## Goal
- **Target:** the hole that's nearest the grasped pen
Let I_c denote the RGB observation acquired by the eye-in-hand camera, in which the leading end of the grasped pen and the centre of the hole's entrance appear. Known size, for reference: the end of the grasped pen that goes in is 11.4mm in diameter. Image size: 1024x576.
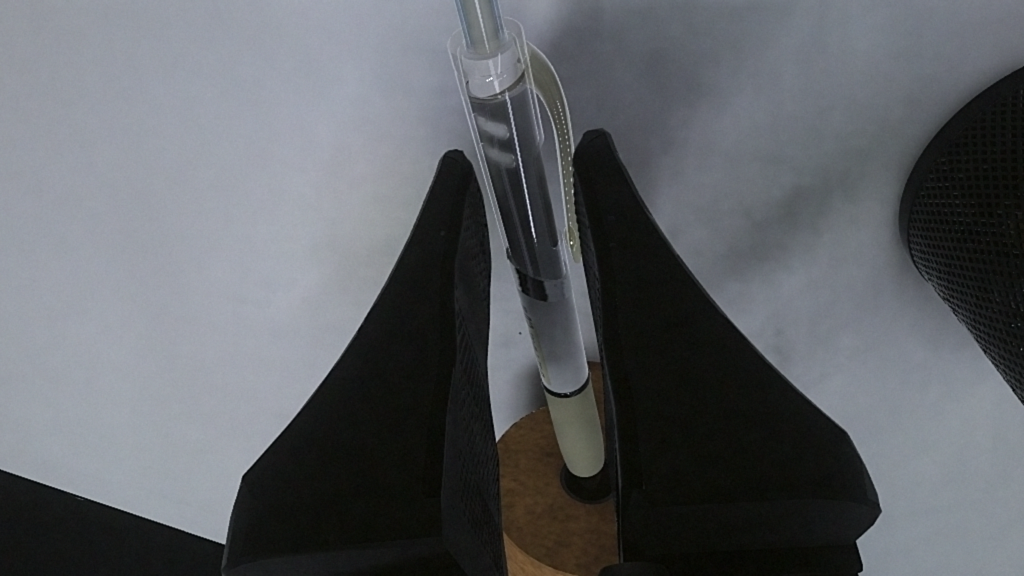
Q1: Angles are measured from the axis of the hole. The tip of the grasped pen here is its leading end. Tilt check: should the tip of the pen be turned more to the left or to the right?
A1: left
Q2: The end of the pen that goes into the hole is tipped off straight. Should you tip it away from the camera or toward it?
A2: toward
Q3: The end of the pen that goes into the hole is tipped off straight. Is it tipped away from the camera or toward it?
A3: away
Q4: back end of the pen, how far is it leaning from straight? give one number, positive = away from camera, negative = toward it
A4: -11°
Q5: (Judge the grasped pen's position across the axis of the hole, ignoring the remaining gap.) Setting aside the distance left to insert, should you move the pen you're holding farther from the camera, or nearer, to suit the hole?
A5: Farther
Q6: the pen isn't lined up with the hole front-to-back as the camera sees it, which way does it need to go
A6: back, away from the camera
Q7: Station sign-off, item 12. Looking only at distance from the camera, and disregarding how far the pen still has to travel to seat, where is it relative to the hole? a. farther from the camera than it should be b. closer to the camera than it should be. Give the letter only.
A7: b
